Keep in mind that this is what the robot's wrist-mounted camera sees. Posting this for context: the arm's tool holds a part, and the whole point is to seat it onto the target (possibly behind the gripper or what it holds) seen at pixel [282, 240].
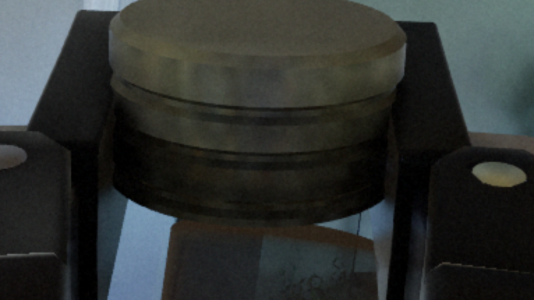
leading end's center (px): [252, 170]
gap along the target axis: 8 mm
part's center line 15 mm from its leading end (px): [259, 36]
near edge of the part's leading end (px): [245, 229]

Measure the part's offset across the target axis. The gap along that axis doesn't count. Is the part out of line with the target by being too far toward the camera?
Yes

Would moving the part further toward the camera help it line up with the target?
No
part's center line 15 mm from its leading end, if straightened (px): [271, 32]

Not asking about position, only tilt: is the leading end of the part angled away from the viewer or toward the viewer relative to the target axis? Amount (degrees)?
away, 13.3°

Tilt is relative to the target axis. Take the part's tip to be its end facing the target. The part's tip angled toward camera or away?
away
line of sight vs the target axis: 78.8°
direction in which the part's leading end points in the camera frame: [-0.07, 0.97, 0.22]

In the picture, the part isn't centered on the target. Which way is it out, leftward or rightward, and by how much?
Leftward, 4 mm

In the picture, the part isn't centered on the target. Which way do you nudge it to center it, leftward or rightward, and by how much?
Rightward, 4 mm
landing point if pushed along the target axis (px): [243, 242]
